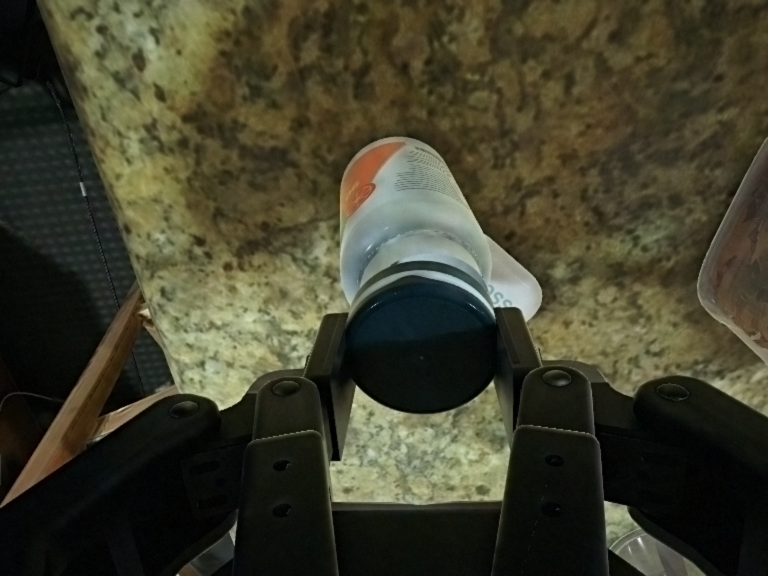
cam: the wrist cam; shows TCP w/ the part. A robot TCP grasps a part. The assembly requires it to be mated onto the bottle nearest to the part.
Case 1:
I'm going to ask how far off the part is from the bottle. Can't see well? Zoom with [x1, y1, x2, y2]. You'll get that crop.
[260, 140, 530, 410]
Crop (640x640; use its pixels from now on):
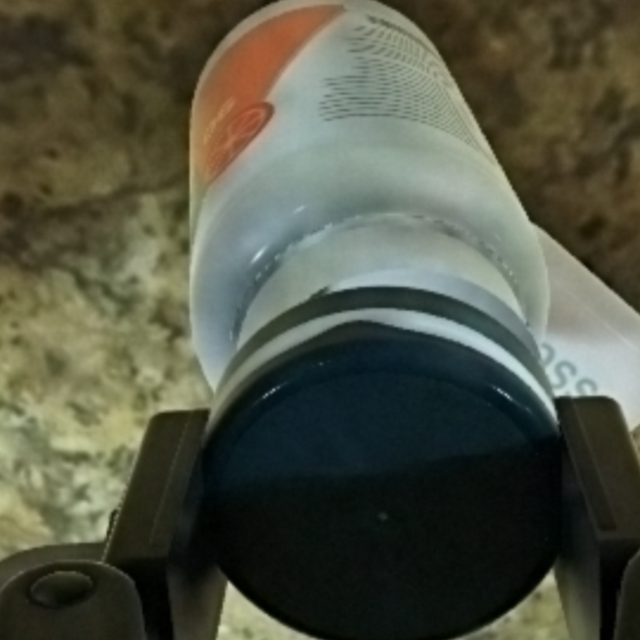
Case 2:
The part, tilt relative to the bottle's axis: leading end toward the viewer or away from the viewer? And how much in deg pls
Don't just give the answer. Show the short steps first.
If it were straight, the part would be seen about 35° from end-on
It's seen about 34° from end-on
Its tail end leans 35 - 34 = 1° toward the viewer, so its leading end points away from the viewer
Answer: 1° away
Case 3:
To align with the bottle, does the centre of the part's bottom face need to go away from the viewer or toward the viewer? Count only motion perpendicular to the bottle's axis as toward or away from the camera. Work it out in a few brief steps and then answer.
Leading end at [382, 439], bottle at [394, 408]
Gap along the axis ≈ 10.8 mm
Pushed straight on, it lands at [372, 390]
Its miss has a component of 21.8 px toward the viewer
Scale that way ≈ 6.8 px/mm
Offset = 21.8 / 6.8 = 3.2 mm
Answer: Away
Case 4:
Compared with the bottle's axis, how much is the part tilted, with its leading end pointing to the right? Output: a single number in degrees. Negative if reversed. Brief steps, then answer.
Leading end at [382, 439]
10 mm back along its center line: [383, 490]
If it were straight, that would be at [393, 491]
The difference has a component of 10.0 px to the left
At about 9.18 px/mm, that's 10.0 / 9.18 = 1.1 mm
Its tail end leans asin(1.1 / 10) = 6° that way, so its leading end points to the right
Answer: 6
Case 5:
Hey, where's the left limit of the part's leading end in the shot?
[213, 465]
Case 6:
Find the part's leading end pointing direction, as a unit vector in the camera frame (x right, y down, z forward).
[0.06, -0.50, 0.87]
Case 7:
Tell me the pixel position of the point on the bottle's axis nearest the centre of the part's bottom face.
[405, 458]
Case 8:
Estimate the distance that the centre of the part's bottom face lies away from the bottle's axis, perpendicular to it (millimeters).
3.8
